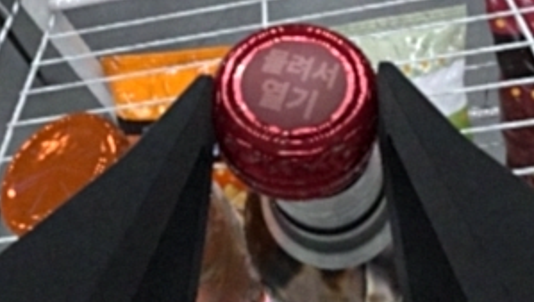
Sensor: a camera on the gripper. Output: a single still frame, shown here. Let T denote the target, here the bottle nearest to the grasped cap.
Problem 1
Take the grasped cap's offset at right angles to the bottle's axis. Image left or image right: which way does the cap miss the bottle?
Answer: Image left
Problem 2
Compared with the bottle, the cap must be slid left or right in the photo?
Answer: Right
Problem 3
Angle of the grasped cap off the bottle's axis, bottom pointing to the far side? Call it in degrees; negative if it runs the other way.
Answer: -2
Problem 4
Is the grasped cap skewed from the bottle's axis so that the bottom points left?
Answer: yes
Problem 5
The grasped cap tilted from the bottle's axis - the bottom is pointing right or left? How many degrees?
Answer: left, 9 degrees
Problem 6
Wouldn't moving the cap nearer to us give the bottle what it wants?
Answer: No
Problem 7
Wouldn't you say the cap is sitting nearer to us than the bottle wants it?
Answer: Yes
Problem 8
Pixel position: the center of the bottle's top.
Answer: (318, 143)
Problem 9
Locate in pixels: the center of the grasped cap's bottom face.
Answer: (296, 123)
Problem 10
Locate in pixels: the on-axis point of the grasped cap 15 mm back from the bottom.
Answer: (293, 83)
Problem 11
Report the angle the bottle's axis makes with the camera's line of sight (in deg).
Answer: 28 degrees
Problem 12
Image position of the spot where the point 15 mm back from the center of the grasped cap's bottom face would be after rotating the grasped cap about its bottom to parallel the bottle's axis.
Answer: (283, 88)
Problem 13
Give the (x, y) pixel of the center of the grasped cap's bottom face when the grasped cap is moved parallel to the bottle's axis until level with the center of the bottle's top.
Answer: (311, 163)
